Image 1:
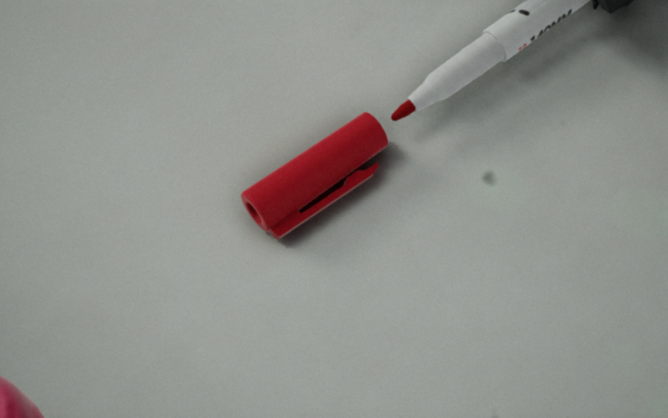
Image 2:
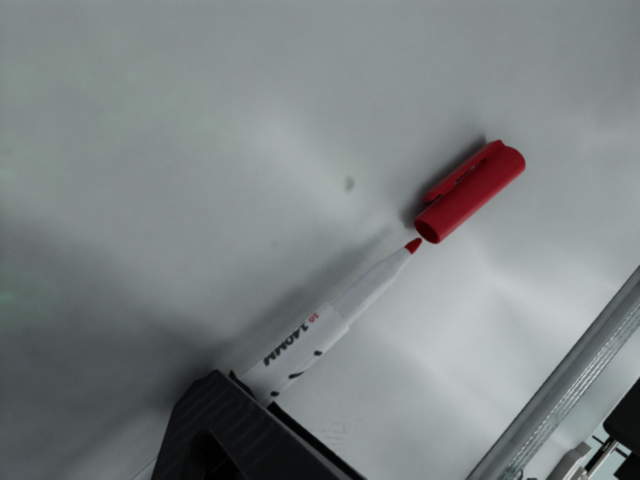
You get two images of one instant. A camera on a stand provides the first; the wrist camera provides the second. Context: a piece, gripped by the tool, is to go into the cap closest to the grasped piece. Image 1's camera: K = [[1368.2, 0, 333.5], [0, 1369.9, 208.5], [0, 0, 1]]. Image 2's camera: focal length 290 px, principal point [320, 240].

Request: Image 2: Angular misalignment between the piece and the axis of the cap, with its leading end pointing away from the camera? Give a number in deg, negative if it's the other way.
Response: +2
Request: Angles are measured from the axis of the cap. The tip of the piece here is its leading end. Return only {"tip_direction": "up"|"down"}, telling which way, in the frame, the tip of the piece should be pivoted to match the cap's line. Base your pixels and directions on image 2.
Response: {"tip_direction": "down"}
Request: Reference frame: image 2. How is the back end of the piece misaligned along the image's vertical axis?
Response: Tilted down
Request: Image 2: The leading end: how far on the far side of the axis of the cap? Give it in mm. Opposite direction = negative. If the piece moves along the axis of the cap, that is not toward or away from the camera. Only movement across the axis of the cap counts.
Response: -2.9
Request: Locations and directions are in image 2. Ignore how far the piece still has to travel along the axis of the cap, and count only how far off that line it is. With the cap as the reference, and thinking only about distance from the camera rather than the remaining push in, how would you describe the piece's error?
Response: Closer to the camera than the target
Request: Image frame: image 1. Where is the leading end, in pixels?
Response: [391, 119]
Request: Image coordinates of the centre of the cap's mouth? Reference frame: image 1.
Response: [375, 128]
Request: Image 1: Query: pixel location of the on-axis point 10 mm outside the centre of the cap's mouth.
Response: [405, 108]
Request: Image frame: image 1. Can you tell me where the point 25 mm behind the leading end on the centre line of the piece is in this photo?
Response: [465, 67]
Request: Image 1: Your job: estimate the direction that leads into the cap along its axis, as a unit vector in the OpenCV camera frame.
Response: [-0.79, 0.55, -0.27]
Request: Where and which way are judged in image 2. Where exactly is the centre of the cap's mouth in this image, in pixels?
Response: [426, 231]
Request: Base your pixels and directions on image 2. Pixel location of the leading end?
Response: [421, 238]
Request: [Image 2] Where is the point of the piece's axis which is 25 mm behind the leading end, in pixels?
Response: [363, 291]
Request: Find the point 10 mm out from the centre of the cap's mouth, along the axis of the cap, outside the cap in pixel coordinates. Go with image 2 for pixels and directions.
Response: [403, 250]
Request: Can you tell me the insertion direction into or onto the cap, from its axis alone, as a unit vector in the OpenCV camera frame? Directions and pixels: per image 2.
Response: [0.77, -0.62, 0.15]
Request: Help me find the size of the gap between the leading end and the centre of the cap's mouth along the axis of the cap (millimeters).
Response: 4.2 mm
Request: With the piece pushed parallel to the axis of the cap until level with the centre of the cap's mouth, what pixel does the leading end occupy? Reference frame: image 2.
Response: [430, 230]
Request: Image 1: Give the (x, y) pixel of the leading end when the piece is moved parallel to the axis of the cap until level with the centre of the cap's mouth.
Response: [379, 127]
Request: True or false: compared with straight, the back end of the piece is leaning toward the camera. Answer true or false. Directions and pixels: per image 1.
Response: true
